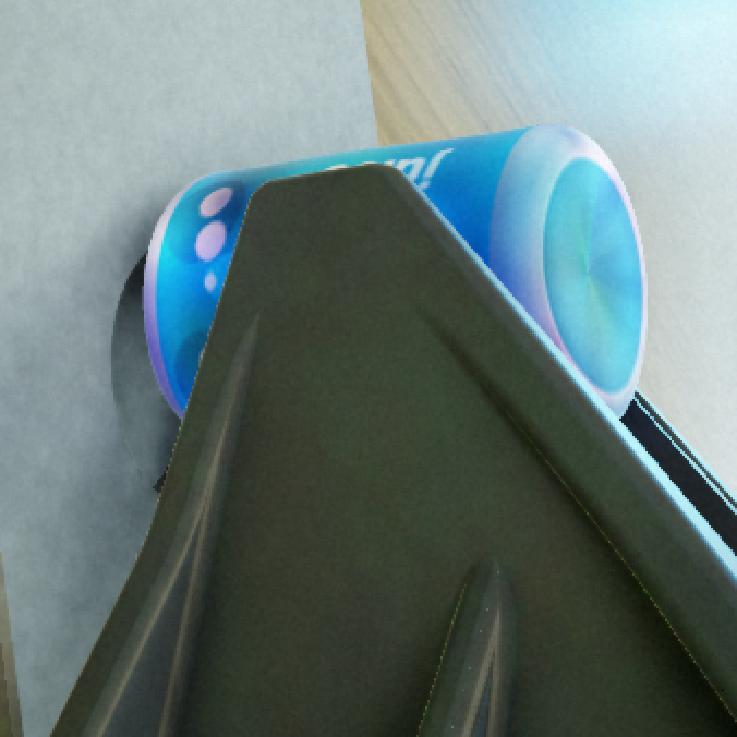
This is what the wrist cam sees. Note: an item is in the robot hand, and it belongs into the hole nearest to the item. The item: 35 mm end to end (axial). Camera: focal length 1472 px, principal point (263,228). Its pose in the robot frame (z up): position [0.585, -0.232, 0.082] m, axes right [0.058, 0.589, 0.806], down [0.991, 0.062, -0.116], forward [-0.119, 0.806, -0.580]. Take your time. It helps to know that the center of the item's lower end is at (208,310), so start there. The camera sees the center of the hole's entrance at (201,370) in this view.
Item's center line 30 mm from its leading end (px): (536,283)
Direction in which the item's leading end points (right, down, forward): [-0.80, 0.10, 0.59]
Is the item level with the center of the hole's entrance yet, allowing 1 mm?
No
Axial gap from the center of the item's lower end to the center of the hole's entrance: 3.3 mm
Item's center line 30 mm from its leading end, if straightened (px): (536,274)
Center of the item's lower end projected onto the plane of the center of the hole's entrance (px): (178,313)
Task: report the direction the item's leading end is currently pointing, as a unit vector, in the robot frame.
[-0.02, 0.00, -1.00]
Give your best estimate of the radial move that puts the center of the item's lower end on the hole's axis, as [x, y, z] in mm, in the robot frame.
[4.8, 2.7, 0.0]
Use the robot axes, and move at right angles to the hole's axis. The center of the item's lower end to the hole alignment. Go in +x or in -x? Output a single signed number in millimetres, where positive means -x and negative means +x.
-4.8
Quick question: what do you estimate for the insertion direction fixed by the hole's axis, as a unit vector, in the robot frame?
[0.00, 0.00, -1.00]
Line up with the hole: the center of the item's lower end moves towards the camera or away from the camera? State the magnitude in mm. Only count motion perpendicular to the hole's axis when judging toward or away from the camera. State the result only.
Away, 2.4 mm
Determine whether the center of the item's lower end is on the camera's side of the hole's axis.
Yes
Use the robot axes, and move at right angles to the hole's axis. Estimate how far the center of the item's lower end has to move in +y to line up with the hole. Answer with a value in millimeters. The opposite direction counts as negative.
2.7
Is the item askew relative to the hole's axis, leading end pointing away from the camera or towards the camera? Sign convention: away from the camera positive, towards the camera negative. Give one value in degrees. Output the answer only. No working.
0
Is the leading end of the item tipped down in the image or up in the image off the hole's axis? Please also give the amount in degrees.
Up, 1 degree
